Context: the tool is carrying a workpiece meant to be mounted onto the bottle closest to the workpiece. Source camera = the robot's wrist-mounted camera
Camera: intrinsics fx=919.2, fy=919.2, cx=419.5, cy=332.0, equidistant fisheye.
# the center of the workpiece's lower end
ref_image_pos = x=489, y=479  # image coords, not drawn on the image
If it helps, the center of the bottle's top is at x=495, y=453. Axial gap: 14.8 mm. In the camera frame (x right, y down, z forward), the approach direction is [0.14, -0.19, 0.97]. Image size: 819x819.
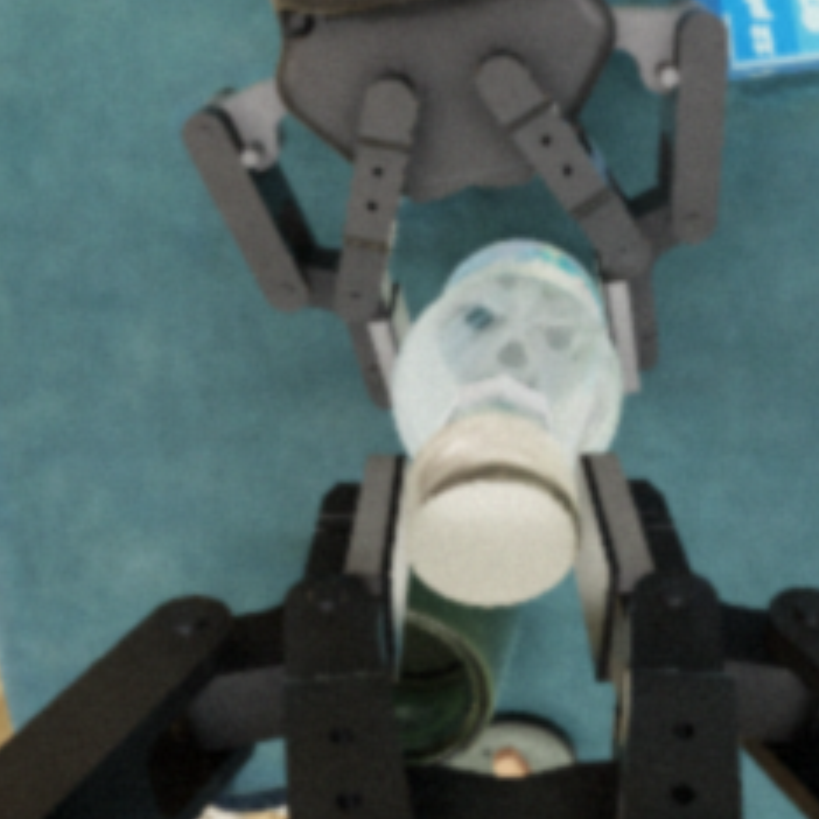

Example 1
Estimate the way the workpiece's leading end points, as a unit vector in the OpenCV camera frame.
[0.03, -0.48, 0.88]

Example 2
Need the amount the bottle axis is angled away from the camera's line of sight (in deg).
19 deg

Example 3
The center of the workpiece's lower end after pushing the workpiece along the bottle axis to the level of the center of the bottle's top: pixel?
x=494, y=454

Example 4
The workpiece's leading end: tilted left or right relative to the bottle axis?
Left

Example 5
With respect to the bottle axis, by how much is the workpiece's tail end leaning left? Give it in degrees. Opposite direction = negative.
-9

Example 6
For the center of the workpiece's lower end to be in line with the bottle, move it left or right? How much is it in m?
0.0000 m

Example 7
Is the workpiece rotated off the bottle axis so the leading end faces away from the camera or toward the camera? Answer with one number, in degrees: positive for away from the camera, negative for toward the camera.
-16
